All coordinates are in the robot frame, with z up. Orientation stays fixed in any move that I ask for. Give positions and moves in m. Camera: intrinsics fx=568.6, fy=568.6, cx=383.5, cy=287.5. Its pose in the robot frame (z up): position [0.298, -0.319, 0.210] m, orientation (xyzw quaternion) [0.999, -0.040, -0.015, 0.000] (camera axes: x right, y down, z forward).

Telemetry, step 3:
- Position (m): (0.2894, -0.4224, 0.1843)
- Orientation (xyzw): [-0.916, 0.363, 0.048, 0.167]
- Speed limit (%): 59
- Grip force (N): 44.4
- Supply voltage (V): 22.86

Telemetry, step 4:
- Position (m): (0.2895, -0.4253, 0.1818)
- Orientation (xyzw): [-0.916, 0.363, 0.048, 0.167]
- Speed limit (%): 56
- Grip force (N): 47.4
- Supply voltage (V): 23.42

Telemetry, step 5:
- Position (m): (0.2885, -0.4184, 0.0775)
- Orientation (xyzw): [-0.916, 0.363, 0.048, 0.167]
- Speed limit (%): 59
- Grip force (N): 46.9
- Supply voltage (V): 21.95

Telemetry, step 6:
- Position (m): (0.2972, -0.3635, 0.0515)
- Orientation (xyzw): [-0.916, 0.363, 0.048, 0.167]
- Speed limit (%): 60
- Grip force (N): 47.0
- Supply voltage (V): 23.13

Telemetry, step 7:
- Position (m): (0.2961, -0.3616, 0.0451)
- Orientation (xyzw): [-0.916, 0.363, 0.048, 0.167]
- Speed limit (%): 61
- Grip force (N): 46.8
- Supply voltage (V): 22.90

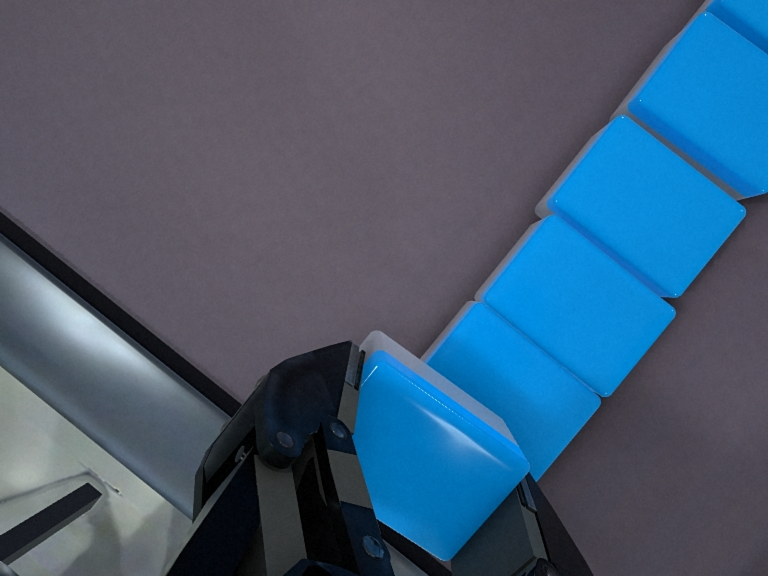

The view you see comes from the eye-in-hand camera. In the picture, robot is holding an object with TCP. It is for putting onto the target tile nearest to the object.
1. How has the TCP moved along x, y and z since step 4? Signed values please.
(0.0066, 0.0637, -0.1367)
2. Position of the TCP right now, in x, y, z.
(0.2961, -0.3616, 0.0451)
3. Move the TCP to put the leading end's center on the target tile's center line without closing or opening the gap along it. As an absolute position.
(0.3289, -0.3581, 0.0451)
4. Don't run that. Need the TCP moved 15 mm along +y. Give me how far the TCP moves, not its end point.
(0.0000, 0.0150, 0.0000)
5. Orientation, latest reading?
[-0.916, 0.363, 0.048, 0.167]
